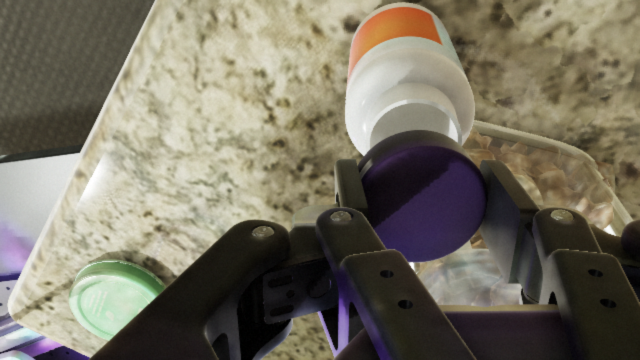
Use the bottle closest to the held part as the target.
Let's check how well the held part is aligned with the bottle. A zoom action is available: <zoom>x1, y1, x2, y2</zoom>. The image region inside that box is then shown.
<zoom>300, 10, 560, 270</zoom>
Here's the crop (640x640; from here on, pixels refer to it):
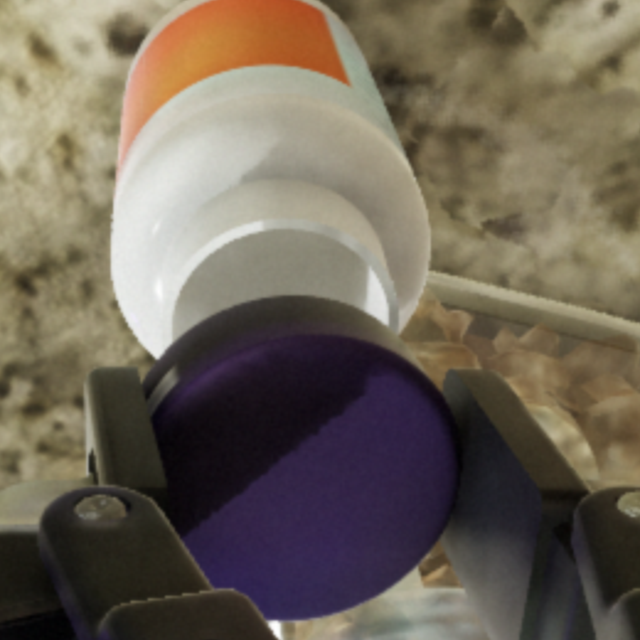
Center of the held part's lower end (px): [277, 435]
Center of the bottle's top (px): [278, 328]
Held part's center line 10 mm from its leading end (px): [293, 473]
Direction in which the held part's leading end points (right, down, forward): [-0.05, -0.46, 0.89]
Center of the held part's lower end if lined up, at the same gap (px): [291, 415]
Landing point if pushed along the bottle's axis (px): [266, 346]
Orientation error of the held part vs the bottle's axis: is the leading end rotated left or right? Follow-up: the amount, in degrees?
Left, 8.5 degrees
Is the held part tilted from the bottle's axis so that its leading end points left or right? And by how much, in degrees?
Left, 8.5 degrees
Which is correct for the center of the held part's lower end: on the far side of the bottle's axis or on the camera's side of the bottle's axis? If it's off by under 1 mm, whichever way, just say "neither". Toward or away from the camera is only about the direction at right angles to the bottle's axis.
Far side
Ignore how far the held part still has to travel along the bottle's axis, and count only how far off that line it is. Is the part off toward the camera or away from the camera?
away from the camera
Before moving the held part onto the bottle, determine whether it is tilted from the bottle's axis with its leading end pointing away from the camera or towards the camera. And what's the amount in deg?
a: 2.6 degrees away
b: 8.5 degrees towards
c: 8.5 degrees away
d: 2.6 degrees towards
a
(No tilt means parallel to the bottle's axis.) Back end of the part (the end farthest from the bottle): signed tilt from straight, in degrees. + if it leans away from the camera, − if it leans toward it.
-2.6°
